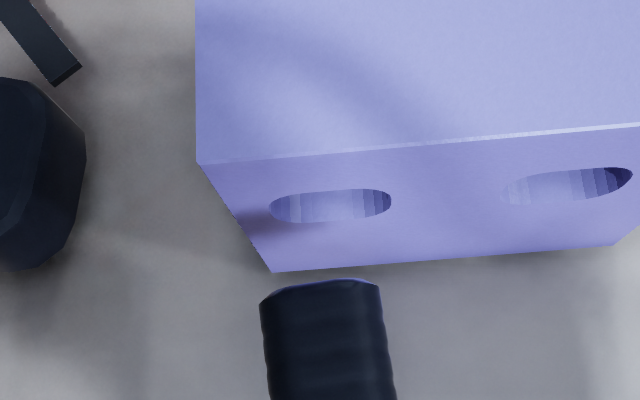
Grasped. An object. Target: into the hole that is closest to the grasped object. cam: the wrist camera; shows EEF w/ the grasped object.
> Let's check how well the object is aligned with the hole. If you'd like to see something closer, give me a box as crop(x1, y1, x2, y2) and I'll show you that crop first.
crop(180, 120, 460, 400)
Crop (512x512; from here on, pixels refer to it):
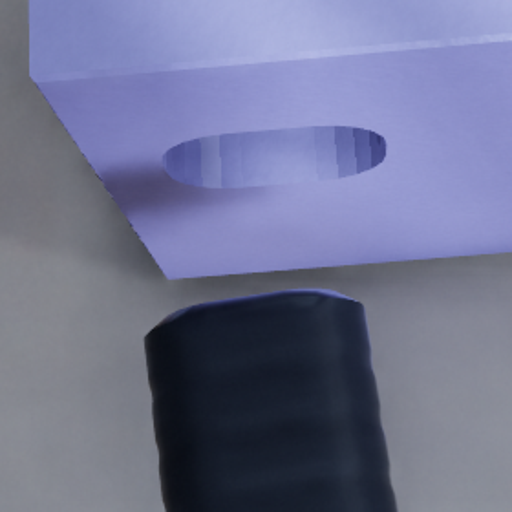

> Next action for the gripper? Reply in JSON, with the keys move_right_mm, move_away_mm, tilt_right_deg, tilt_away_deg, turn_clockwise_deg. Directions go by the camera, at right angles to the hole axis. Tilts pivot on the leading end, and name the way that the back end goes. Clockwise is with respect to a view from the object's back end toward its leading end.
{"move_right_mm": 4.3, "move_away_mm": -3.3, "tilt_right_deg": -5, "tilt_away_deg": 4, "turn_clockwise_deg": 0}

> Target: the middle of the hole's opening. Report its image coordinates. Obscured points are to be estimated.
(275, 159)

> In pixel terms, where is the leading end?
(252, 314)

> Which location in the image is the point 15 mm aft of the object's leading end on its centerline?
(269, 428)

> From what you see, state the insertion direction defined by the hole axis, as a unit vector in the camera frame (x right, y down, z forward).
[-0.06, -0.95, 0.32]

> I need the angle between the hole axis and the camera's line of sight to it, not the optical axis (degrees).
72.2°

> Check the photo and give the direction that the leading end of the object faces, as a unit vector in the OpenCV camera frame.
[-0.14, -0.91, 0.38]

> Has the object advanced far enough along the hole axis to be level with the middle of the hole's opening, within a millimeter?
no

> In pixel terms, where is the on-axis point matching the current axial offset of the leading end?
(285, 307)

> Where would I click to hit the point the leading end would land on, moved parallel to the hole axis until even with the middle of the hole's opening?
(243, 168)
